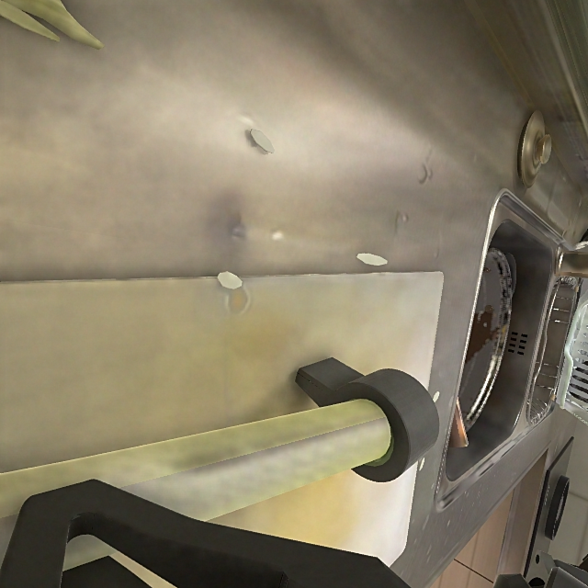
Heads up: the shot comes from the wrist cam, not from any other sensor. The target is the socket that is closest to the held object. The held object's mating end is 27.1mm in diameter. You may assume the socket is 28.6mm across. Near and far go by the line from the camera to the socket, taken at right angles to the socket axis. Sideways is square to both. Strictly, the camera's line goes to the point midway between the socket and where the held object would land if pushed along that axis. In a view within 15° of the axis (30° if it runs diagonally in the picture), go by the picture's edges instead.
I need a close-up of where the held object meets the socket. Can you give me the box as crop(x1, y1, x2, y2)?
crop(210, 308, 490, 588)
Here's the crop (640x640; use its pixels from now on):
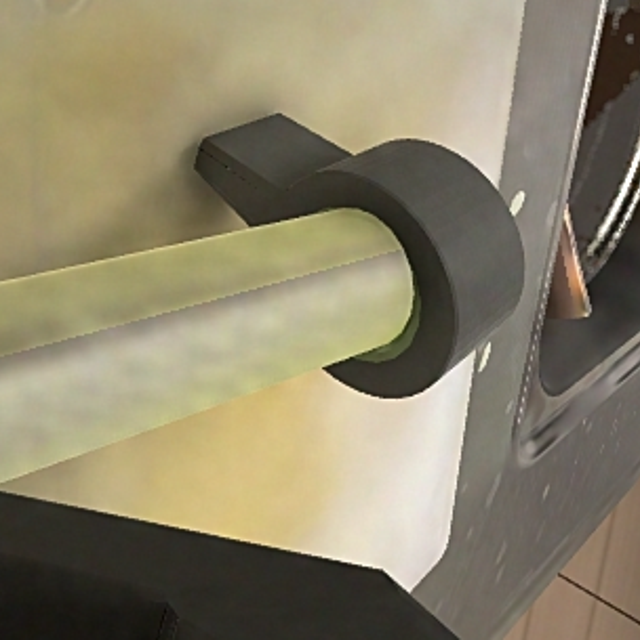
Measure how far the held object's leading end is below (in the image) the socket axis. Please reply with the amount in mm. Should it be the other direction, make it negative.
-0.6
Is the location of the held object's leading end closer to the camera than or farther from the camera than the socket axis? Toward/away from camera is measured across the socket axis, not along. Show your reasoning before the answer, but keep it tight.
Leading end at (359, 275), socket at (352, 283)
Gap along the axis ≈ 2.6 mm
Pushed straight in, it lands at (366, 271)
Its miss has a component of 18.6 px closer to the camera
Scale that way ≈ 3.62 px/mm
Offset = 18.6 / 3.62 = 5.1 mm
So: closer
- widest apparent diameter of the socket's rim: 147 px
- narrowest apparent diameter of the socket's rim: 102 px
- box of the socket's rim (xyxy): [298, 215, 412, 352]
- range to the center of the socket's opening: 19.6 cm
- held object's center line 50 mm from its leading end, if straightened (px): (184, 380)
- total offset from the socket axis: 5.2 mm
